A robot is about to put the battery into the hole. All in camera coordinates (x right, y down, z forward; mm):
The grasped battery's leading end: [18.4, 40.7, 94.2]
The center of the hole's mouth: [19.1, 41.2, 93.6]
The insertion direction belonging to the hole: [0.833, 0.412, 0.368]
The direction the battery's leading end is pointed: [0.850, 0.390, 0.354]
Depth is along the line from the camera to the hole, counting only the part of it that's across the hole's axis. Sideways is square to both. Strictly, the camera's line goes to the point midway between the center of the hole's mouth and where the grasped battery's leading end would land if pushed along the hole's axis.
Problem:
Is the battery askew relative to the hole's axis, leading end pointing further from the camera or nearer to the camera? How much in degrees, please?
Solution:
nearer, 1.4°
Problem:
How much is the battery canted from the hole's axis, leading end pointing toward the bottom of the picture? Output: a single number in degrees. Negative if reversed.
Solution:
-1.1
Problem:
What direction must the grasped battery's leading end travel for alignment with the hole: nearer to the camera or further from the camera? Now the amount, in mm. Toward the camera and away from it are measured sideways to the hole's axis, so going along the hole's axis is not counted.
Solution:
nearer, 1 mm
